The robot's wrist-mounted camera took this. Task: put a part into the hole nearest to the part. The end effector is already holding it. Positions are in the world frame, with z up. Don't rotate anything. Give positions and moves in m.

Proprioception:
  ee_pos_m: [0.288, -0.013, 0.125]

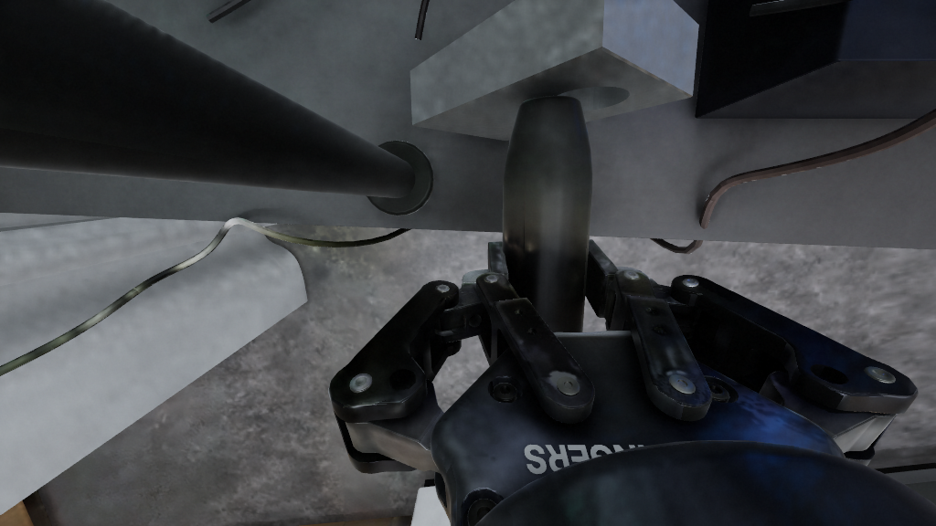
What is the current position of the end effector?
[0.288, -0.013, 0.125]
